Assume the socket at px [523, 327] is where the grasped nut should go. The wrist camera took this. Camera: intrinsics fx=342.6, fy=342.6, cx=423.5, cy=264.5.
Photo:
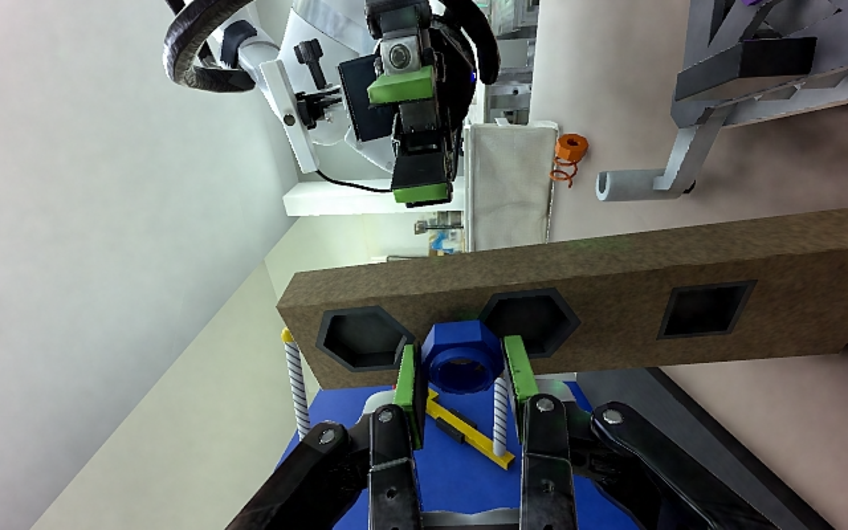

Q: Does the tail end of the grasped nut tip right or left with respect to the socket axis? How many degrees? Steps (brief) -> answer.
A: Leading end at (460, 347)
10 mm back along its center line: (461, 365)
If it were straight, that would be at (461, 365)
The difference has a component of 0.0 px left
At about 2.27 px/mm, that's 0.0 / 2.27 = 0.0 mm
Its tail end leans asin(0.0 / 10) = 0° that way
Answer: 0°
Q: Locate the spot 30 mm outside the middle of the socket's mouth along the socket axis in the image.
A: (538, 381)
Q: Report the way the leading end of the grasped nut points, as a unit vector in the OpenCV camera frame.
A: [0.04, -0.57, 0.82]
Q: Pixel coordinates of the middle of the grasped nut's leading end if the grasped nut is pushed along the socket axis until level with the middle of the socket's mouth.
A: (459, 330)
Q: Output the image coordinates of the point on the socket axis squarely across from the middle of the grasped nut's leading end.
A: (528, 345)
